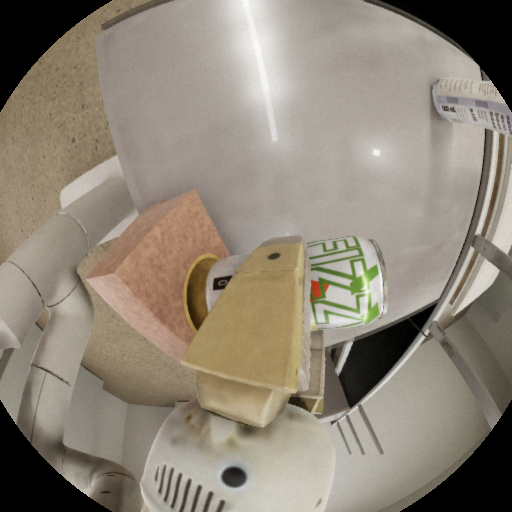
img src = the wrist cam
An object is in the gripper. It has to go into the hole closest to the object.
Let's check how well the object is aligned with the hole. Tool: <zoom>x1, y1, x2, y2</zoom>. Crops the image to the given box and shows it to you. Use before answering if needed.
<zoom>100, 100, 390, 390</zoom>
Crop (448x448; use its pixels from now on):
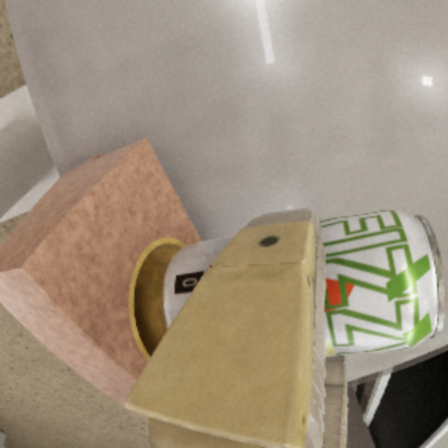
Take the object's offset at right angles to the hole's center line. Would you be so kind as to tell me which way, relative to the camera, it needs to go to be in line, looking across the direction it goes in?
Toward the camera
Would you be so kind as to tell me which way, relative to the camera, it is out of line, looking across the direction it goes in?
Away from the camera
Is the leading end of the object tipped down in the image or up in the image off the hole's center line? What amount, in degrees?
Down, 1 degree
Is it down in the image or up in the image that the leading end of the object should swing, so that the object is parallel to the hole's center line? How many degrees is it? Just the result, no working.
Up, 1 degree
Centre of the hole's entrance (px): (177, 306)
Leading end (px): (186, 305)
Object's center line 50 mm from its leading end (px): (276, 296)
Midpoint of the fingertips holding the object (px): (310, 270)
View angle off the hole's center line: 55 degrees
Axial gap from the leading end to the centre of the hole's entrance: 3.8 mm
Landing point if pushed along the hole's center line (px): (180, 305)
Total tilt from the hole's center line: 2 degrees
